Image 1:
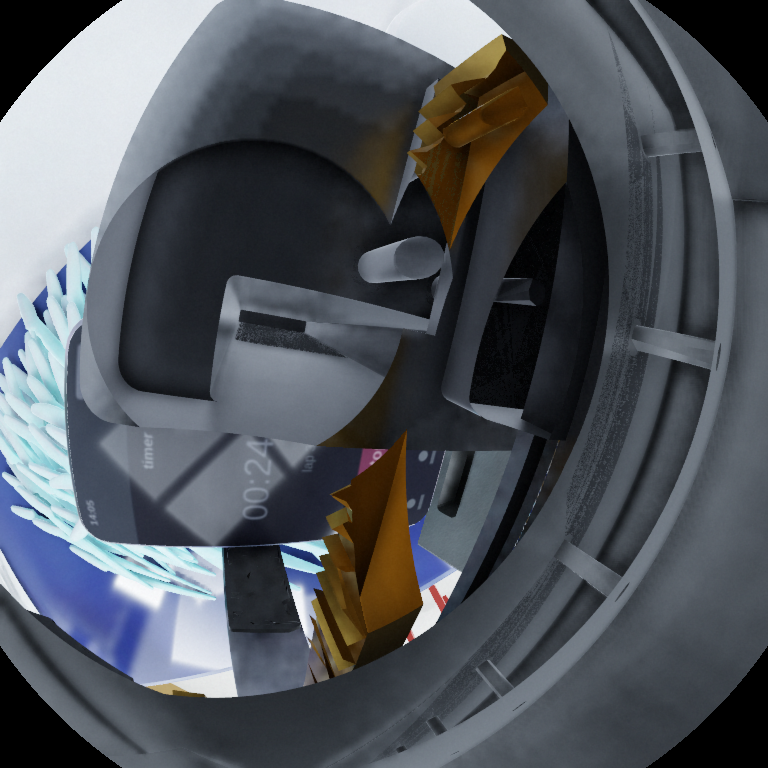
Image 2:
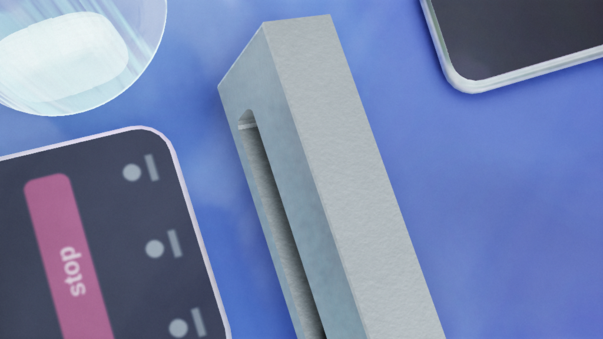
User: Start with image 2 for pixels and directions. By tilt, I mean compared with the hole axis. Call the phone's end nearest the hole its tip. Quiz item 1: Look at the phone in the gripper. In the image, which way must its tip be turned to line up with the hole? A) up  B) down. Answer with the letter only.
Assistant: B

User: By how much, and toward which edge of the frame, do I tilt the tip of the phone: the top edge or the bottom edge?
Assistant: 3° toward the bottom edge

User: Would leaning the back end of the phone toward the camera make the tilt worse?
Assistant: No

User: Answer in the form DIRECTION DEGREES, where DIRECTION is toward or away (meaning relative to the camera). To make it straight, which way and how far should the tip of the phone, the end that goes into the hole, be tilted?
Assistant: away 11

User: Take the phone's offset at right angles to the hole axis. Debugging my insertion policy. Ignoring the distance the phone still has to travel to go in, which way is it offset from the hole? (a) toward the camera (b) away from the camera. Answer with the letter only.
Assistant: a

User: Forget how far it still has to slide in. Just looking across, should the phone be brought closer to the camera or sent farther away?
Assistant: farther away

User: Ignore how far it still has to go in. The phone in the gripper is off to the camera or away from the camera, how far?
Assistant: To the camera, 1.7 mm.

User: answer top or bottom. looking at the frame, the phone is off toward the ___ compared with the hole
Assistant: top
